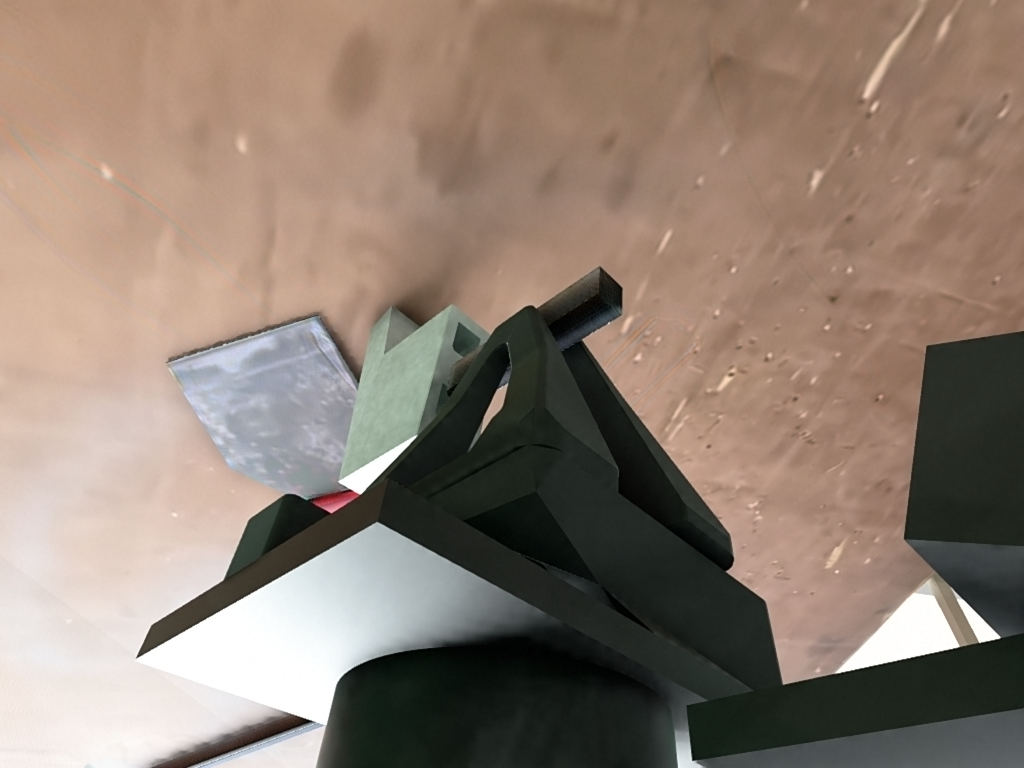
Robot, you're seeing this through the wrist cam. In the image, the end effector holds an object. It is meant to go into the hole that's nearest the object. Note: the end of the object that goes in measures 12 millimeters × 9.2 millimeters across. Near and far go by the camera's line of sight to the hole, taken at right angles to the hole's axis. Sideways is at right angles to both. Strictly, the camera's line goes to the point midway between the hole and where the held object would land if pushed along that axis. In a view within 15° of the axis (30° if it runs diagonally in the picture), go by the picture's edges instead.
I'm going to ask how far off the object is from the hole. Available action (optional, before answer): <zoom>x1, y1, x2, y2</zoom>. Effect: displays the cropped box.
<zoom>390, 340, 510, 460</zoom>
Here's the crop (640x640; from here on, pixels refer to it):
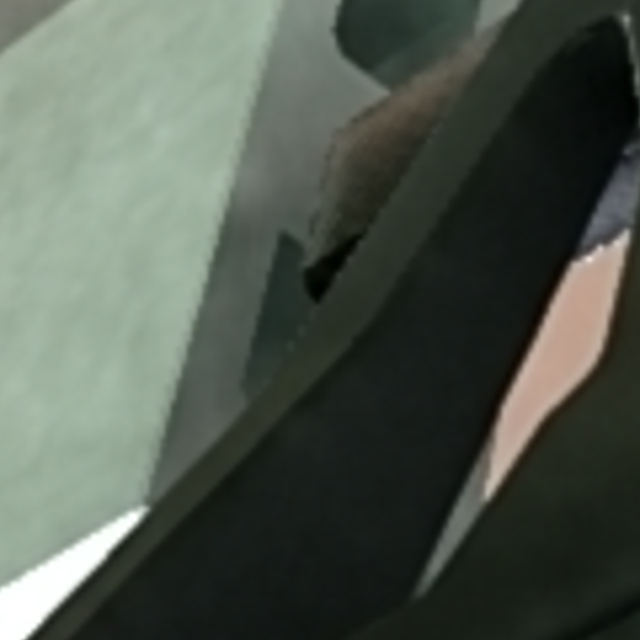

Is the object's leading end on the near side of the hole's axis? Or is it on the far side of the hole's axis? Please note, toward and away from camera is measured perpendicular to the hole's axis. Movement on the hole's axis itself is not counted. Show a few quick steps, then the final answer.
Leading end at [376, 251], hole at [326, 361]
Gap along the axis ≈ 4.0 mm
Pushed straight in, it lands at [330, 279]
Its miss has a component of 46.0 px to the far side
Scale that way ≈ 11.53 px/mm
Offset = 46.0 / 11.53 = 4.0 mm
Final answer: Far side

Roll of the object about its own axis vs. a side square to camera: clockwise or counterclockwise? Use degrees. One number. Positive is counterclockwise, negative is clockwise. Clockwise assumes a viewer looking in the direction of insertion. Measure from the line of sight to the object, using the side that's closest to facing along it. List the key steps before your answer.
Across its leading end, its midline runs from [314, 207] to [436, 293]
Square to the camera, that would run from [333, 181] to [419, 320]
So it's rolled about 34° counterclockwise
Final answer: +34

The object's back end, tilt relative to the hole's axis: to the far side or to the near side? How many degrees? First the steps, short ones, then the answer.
If it were straight, the object would be seen about 51° from end-on
It's seen about 50° from end-on
Its back end leans 51 - 50 = 1° to the near side, so its leading end points to the far side
Final answer: 1° to the near side

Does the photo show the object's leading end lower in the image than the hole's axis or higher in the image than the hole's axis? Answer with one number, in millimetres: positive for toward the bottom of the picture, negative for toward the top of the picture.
-3.8

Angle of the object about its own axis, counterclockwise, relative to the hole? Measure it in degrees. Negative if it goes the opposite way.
+1

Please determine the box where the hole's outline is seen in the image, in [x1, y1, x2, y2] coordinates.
[235, 228, 411, 497]

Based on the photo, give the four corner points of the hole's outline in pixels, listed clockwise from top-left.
[281, 228], [411, 322], [373, 497], [235, 402]

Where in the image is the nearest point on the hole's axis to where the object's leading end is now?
[373, 332]

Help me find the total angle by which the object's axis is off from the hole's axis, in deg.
1
